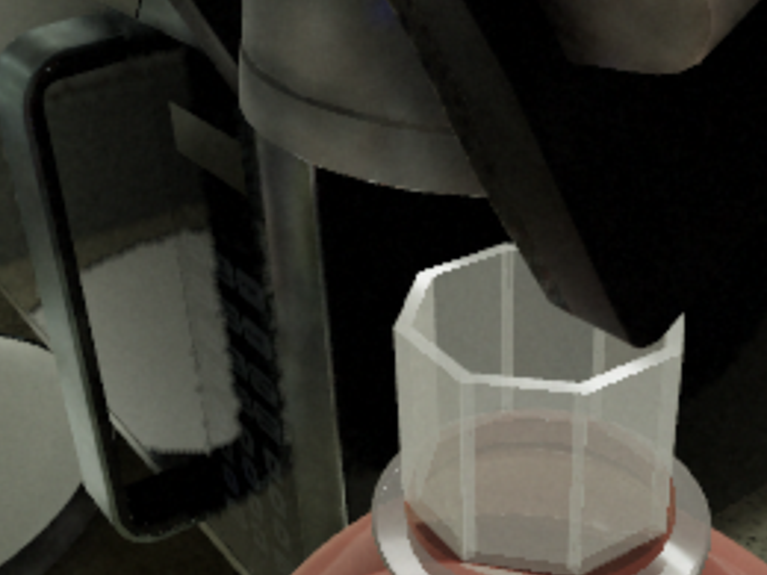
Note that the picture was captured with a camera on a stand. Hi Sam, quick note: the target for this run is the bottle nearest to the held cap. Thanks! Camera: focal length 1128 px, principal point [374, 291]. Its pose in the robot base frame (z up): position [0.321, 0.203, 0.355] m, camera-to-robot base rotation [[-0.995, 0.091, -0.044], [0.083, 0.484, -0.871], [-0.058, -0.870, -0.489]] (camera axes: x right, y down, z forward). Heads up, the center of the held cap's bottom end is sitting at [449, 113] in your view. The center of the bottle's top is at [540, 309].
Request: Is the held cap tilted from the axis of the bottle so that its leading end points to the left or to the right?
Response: left

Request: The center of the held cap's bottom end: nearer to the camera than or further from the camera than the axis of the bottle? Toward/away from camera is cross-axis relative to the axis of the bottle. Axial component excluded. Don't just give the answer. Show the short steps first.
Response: Leading end at [449, 113], bottle at [540, 309]
Gap along the axis ≈ 21.2 mm
Pushed straight on, it lands at [456, 354]
Its miss has a component of 44.3 px nearer to the camera
Scale that way ≈ 6.09 px/mm
Offset = 44.3 / 6.09 = 7.3 mm
So: nearer

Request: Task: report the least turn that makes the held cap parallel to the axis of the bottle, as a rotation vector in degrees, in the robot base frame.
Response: [0, 7, 0]

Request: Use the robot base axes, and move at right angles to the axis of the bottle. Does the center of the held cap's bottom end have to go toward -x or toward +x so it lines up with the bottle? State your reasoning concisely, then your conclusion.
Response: Move to the right ≈ 7.3 mm, along [-0.98, 0.18, 0.00]
Move further from the camera ≈ 7.3 mm, along [-0.18, -0.98, 0.00]
x: 7.3 × -0.98 + 7.3 × -0.18 = -8.5 mm
So: -x

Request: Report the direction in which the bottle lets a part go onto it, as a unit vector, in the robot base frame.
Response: [0.00, 0.00, -1.00]

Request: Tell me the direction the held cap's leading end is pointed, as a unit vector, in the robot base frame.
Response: [0.13, 0.00, -0.99]
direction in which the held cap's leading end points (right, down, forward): [-0.07, 0.87, 0.48]
